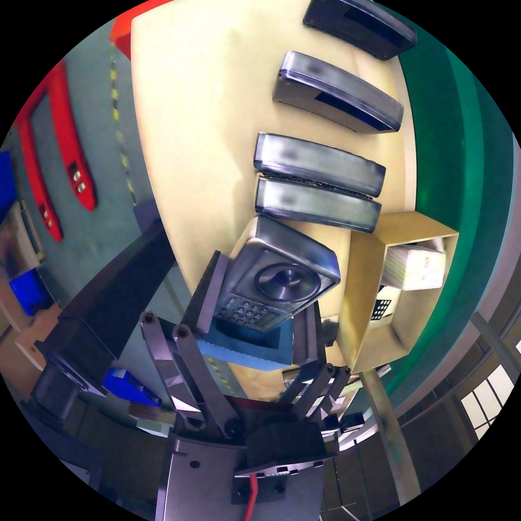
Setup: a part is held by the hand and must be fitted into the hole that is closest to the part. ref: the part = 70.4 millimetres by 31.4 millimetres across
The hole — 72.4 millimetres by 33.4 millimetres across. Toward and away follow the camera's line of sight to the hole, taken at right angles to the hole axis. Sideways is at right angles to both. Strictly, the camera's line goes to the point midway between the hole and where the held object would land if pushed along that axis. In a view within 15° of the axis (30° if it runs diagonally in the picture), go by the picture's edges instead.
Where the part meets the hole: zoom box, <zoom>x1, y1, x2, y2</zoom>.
<zoom>140, 190, 350, 400</zoom>
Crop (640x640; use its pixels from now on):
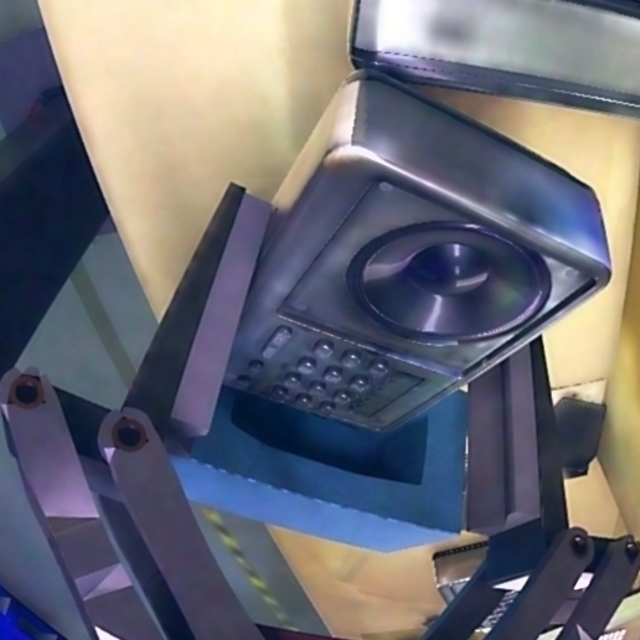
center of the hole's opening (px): [337, 420]
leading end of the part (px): [298, 373]
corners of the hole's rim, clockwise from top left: [250, 341], [429, 408], [422, 492], [225, 430]
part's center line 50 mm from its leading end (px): [366, 305]
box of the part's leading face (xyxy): [206, 312, 383, 431]
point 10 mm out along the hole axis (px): [350, 411]
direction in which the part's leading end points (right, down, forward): [-0.45, 0.58, 0.68]
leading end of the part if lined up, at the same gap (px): [339, 419]
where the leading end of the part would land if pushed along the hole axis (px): [297, 374]
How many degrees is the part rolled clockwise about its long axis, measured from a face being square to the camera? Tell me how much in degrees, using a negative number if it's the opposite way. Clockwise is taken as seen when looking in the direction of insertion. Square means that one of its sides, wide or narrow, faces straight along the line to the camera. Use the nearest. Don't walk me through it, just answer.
-30
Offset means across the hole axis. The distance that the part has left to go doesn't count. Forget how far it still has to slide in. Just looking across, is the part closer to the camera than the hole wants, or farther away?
closer
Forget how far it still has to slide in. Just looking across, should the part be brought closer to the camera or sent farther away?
farther away
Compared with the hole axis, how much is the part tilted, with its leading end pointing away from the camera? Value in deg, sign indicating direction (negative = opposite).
0
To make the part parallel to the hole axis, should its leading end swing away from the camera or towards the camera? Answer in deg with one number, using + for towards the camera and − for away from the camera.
0
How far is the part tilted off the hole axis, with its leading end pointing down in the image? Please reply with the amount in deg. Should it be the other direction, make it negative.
2
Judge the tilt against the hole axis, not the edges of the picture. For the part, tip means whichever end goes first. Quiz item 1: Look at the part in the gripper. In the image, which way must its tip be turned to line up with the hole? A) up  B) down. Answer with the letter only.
A
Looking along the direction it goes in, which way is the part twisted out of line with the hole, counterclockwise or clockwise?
It's twisted 2° counterclockwise out of line.
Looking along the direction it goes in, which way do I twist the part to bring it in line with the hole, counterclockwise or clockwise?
Twist it 2° clockwise.
